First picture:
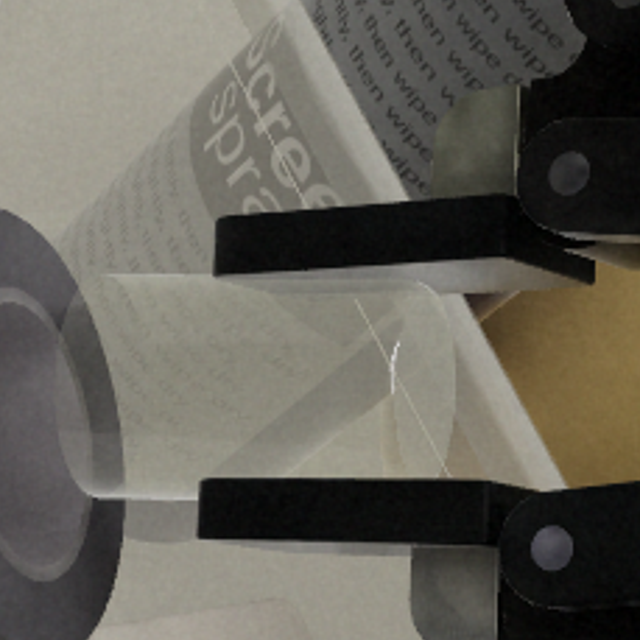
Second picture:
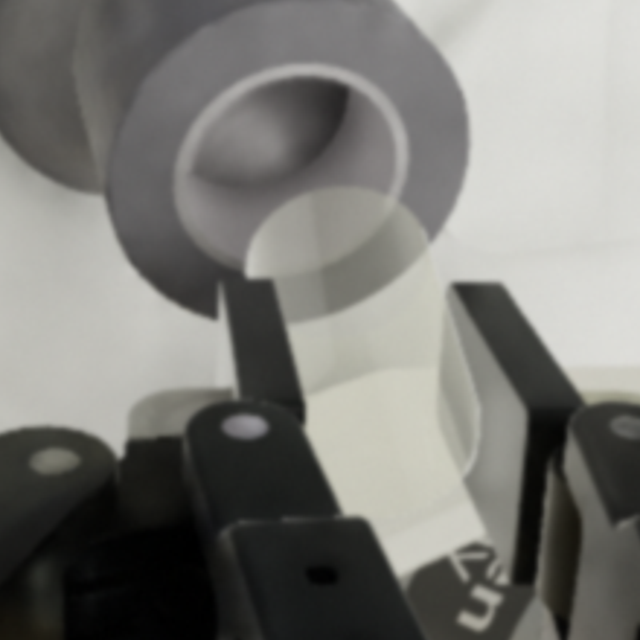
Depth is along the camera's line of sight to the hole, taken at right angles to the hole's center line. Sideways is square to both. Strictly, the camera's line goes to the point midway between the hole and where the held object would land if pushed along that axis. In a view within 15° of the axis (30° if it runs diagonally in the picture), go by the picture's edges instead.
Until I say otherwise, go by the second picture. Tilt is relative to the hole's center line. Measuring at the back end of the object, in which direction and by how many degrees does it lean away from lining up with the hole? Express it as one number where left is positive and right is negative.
+9°
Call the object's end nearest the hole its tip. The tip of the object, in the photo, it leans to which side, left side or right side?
right
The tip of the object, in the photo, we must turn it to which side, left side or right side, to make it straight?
left
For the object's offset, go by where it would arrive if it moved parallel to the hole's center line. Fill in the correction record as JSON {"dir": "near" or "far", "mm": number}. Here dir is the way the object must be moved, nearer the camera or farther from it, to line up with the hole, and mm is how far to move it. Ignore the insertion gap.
{"dir": "near", "mm": 15.2}
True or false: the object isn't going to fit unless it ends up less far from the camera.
True
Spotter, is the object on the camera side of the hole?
No
